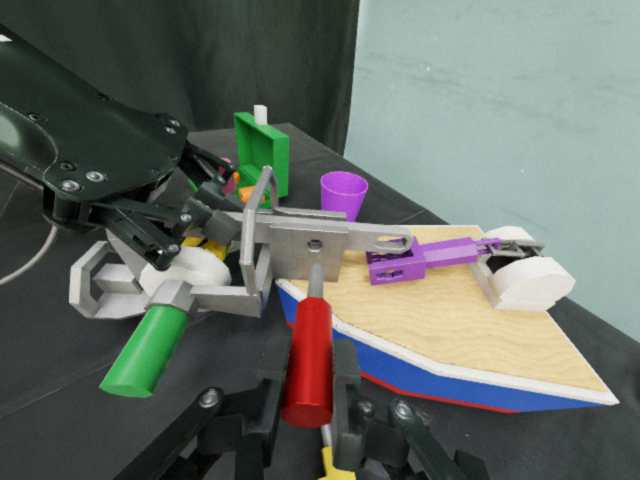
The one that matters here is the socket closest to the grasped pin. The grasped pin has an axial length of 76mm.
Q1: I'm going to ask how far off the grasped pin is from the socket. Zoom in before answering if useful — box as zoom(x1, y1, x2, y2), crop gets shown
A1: zoom(280, 220, 380, 320)
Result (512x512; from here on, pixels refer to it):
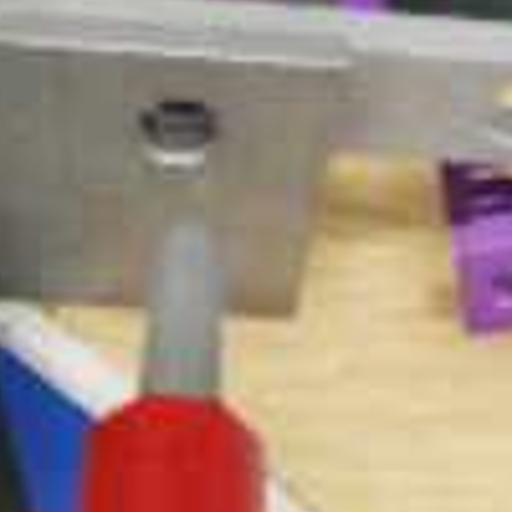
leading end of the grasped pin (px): [190, 235]
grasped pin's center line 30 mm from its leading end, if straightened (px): [180, 469]
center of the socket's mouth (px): [180, 132]
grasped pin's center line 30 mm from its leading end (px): [176, 429]
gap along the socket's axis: 17.4 mm
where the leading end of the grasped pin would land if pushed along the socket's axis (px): [194, 132]
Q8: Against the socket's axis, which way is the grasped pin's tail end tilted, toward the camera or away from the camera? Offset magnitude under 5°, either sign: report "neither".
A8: toward
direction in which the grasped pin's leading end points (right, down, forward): [0.03, -0.51, 0.86]
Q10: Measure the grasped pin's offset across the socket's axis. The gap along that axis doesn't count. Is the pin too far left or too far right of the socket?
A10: right
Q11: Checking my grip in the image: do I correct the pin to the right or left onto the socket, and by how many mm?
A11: Left, 1.9 mm
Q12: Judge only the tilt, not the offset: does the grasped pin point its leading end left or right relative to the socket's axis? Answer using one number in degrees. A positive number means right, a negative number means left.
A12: 1
